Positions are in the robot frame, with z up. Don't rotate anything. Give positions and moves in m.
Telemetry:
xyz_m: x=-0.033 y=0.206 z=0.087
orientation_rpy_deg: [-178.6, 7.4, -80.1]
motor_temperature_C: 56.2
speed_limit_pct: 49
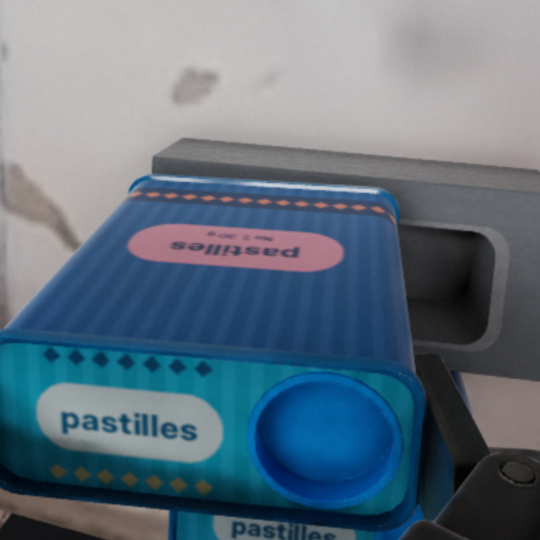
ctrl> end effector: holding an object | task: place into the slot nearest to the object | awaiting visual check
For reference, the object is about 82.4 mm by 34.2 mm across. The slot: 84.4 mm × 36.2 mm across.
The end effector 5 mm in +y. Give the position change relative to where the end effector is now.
x=0.000 y=0.005 z=0.000
